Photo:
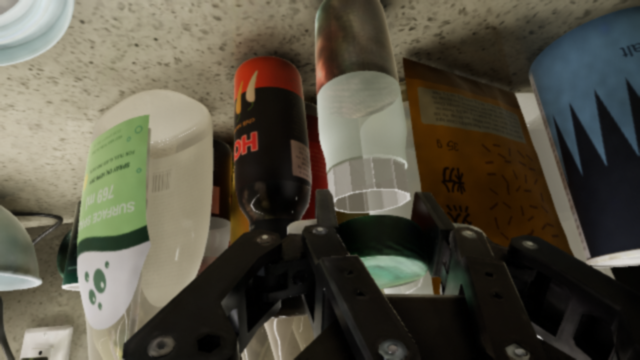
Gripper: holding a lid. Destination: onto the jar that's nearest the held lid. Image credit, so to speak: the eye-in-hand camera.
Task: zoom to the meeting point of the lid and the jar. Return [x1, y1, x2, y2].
[290, 150, 450, 310]
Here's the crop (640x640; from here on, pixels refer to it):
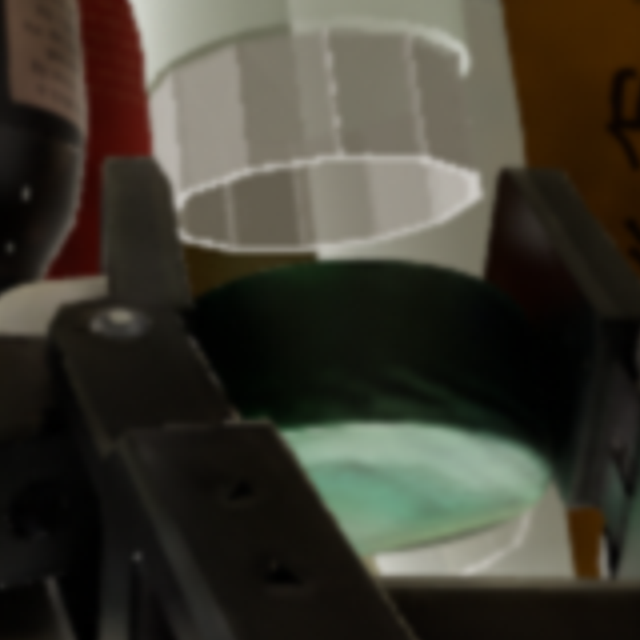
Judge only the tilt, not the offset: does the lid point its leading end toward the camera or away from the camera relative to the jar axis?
away
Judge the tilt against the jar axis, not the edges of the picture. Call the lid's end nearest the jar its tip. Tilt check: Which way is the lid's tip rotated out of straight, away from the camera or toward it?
The tip is rotated 14° away from the camera.
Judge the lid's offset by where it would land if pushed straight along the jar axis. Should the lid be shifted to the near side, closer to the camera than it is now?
Yes
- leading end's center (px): (339, 346)
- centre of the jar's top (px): (320, 207)
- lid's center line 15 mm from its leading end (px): (352, 477)
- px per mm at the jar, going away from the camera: 2.5
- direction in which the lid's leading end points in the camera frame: [-0.01, -0.83, 0.56]
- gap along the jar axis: 15.1 mm
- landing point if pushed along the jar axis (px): (323, 215)
